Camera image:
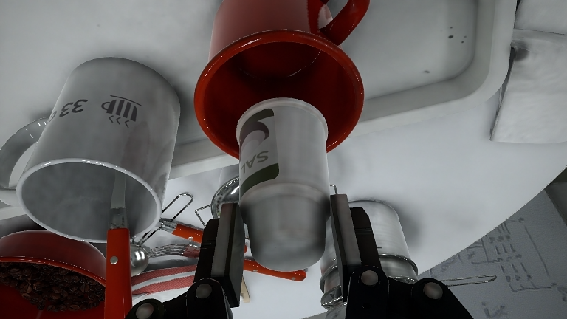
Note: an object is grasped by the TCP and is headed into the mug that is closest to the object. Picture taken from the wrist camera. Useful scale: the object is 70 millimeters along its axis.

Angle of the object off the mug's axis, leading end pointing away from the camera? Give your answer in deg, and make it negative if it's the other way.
-2
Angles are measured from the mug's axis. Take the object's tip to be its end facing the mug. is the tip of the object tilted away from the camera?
no
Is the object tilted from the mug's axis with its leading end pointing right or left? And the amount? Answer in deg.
Right, 2°
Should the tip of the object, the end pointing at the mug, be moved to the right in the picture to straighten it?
No
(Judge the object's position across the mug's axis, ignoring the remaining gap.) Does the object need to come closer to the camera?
No.
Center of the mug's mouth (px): [280, 110]
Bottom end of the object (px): [282, 132]
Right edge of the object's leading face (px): [327, 128]
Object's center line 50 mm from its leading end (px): [286, 215]
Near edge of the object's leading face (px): [278, 96]
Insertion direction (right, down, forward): [-0.06, -0.71, 0.70]
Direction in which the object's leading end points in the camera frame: [-0.04, -0.74, 0.67]
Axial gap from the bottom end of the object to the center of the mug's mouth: 21 mm
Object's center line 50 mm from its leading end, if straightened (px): [289, 212]
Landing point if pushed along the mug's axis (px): [279, 105]
